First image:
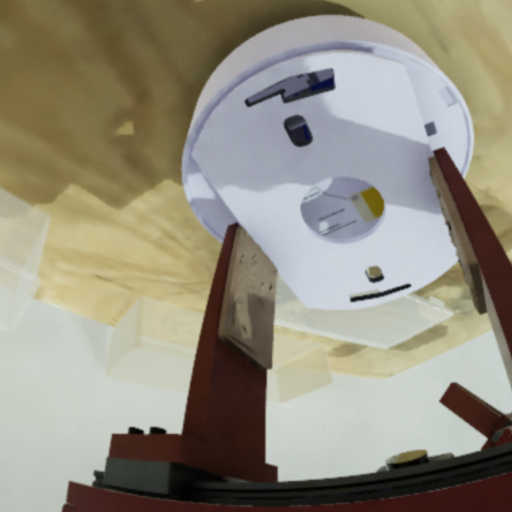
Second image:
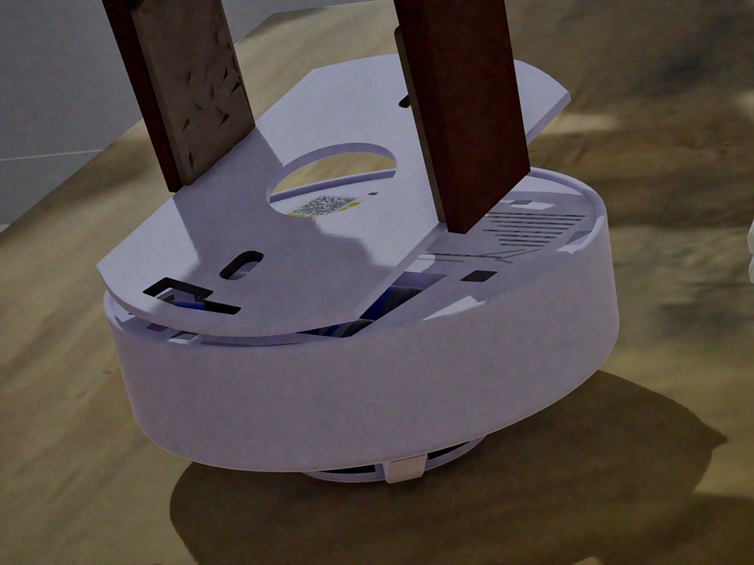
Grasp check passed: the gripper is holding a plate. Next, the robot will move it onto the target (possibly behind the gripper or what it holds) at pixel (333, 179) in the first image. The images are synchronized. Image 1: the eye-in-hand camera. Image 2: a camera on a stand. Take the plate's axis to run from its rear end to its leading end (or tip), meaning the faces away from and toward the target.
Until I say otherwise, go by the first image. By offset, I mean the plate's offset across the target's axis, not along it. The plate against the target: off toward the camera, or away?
toward the camera

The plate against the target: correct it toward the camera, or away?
away

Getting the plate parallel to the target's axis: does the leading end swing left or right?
left

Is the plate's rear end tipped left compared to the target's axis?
yes

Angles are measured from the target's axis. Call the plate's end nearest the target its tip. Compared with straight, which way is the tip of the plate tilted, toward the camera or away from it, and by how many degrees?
Away from the camera, 11.4°

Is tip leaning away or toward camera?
away

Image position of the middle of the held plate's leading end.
[341, 209]

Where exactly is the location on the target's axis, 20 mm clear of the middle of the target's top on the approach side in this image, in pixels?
[345, 226]

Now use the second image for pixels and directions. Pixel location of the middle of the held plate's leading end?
[337, 188]

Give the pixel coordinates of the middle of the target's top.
[354, 255]

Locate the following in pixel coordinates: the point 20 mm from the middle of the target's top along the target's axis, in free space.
[334, 156]

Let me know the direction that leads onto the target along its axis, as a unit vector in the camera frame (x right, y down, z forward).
[0.18, 0.93, 0.33]

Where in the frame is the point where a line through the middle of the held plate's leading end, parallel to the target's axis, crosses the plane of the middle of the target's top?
[350, 256]

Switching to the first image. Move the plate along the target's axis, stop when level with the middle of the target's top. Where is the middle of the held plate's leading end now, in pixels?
[333, 177]

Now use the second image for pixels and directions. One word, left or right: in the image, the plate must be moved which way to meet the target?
right

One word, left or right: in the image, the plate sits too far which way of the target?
left

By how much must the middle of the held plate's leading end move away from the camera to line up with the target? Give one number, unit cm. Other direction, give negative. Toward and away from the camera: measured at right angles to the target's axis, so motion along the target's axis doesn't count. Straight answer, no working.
0.03
